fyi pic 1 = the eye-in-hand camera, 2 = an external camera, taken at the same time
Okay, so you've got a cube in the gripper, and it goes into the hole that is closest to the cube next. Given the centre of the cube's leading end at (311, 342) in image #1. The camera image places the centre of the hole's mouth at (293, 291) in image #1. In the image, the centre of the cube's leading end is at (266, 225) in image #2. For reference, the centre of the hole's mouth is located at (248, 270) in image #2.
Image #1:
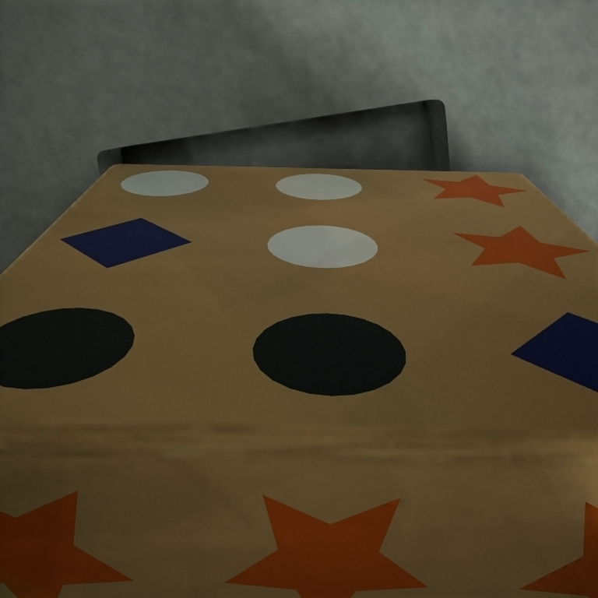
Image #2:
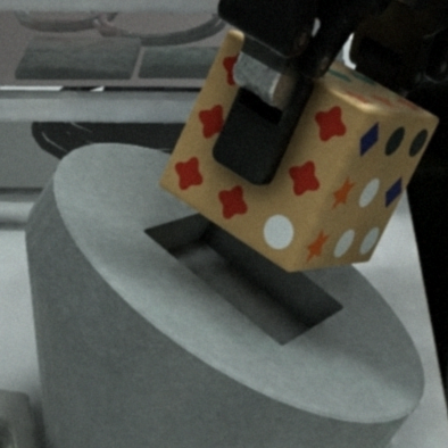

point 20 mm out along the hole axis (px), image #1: (293, 330)
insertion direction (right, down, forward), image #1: [-0.01, -0.31, 0.95]
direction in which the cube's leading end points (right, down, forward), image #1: [0.01, -0.46, 0.89]
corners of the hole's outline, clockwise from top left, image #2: (141, 230), (220, 206), (345, 307), (281, 346)
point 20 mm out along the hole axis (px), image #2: (279, 226)
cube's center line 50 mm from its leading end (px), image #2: (328, 95)
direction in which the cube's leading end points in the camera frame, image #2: [-0.43, 0.88, 0.21]
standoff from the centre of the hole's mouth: 18 mm
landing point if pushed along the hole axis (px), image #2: (238, 266)
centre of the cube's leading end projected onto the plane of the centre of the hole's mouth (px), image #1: (309, 306)
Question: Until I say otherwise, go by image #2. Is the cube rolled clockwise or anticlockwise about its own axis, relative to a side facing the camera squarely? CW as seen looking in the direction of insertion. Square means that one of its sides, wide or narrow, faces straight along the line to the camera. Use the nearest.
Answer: clockwise
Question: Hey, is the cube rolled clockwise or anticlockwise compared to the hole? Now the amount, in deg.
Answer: clockwise, 10°
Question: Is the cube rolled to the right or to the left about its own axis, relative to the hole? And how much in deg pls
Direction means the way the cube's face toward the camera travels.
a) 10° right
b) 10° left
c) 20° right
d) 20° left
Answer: b
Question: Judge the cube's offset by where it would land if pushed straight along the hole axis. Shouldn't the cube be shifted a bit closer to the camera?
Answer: No
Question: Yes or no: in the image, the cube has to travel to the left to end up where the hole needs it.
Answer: No
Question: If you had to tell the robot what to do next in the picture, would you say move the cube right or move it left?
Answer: I'd say move it right.
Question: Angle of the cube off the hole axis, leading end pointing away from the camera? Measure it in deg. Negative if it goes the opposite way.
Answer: -4
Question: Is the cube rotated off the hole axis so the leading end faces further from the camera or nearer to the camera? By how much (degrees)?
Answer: nearer, 4°
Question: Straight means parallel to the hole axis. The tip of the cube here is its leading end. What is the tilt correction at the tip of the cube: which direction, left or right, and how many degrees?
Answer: Left, 8°
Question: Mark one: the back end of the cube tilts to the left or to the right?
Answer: left
